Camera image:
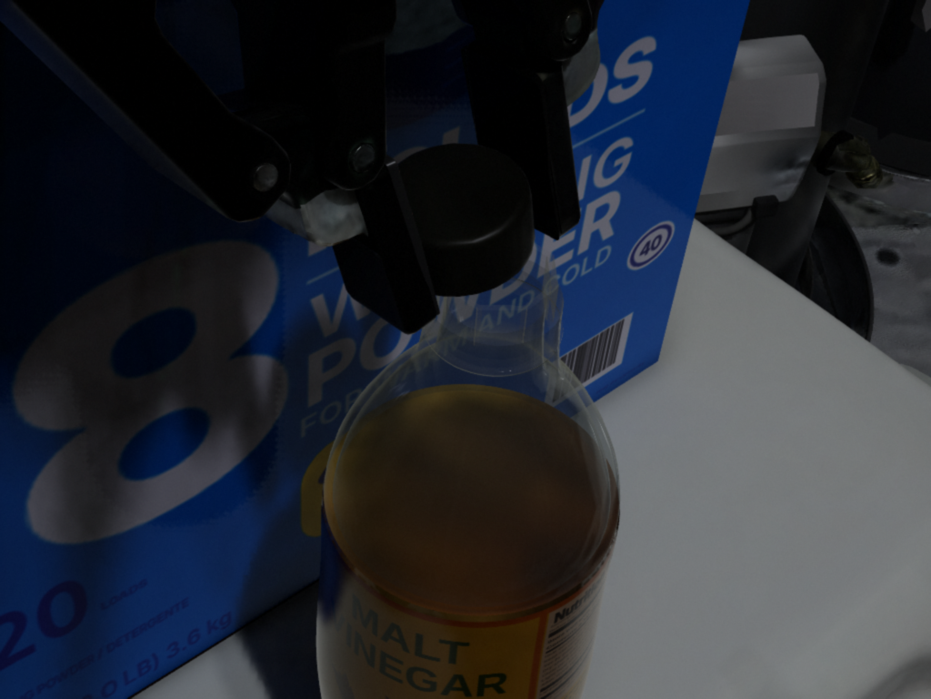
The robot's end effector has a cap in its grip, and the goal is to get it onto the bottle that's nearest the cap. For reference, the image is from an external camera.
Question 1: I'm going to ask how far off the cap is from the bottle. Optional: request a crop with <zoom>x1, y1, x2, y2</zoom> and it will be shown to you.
<zoom>230, 120, 570, 460</zoom>
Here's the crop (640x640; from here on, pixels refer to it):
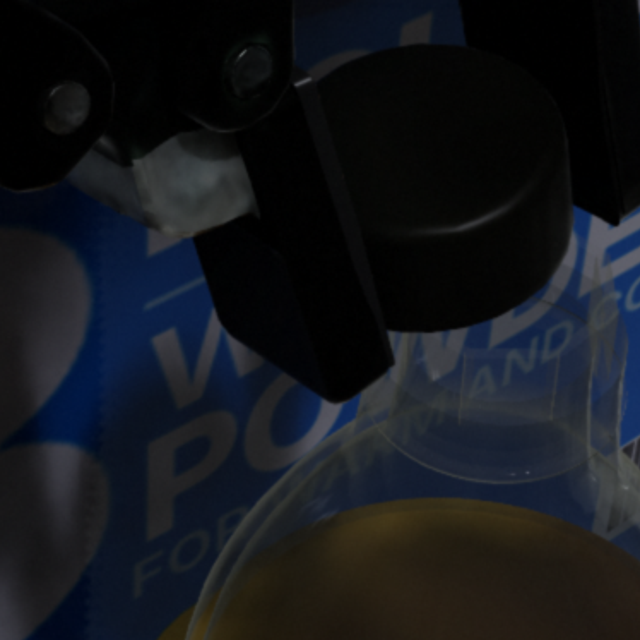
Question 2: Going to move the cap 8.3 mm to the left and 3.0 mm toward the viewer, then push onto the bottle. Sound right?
No. That move goes the wrong way. Tilt the cap's top 8 degrees to the right and 6 degrees away from the viewer, pivoting on its bottom. Shift the cap 8.3 mm to the right and 3.0 mm toward the viewer. Then push it straight on.
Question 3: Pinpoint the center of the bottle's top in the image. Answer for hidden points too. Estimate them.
(503, 281)
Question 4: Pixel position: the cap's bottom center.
(429, 227)
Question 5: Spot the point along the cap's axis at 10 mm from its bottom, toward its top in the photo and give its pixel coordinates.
(421, 157)
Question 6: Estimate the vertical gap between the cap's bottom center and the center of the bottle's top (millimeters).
3.7
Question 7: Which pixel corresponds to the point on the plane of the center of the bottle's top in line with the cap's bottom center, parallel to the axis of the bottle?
(426, 254)
